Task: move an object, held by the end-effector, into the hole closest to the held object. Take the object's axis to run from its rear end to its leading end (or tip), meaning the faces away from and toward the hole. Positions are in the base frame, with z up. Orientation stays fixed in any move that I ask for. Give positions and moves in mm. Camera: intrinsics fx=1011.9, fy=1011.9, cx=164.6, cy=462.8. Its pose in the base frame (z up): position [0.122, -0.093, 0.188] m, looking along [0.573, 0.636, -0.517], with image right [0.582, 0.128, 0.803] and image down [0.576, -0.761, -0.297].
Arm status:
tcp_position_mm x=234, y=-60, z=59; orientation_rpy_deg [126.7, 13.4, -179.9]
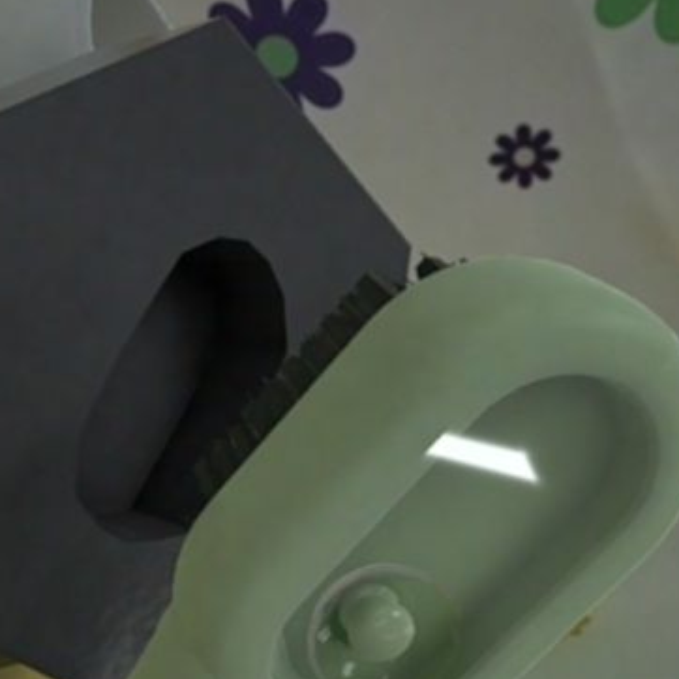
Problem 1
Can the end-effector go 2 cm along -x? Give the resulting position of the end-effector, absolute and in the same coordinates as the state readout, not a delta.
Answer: x=214, y=-60, z=59
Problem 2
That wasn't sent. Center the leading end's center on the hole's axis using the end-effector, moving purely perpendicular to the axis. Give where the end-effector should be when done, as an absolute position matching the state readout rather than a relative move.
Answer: x=237, y=-59, z=60
